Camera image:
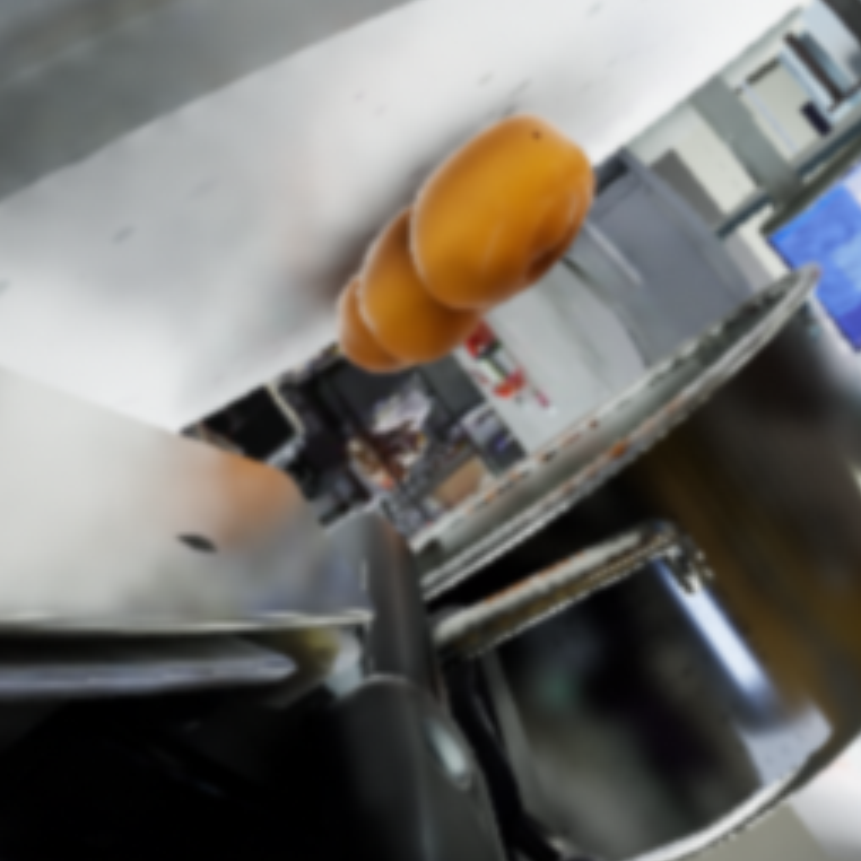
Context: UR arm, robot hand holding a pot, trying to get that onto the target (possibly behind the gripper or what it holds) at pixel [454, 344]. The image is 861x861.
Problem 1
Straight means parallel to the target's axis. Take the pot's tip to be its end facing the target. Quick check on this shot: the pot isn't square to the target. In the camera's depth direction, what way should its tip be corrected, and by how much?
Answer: Toward the camera, 4°

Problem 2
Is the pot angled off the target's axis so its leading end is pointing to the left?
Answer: No

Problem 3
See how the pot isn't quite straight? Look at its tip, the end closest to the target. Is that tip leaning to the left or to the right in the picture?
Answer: Right

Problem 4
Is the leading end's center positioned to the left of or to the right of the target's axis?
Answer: Left

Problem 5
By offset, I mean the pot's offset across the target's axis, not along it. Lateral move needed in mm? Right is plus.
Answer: 1.6 mm

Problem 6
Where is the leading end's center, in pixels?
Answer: [536, 466]

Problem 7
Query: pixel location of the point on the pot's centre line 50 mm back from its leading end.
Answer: [676, 663]

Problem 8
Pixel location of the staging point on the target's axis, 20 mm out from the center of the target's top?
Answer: [520, 430]

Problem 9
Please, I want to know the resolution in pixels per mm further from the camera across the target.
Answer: 0.3

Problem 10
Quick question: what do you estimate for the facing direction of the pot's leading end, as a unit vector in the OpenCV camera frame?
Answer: [-0.57, -0.80, 0.22]

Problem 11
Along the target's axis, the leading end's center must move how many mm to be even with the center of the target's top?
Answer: 28.3 mm

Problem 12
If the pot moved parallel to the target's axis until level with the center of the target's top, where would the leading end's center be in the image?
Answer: [449, 351]
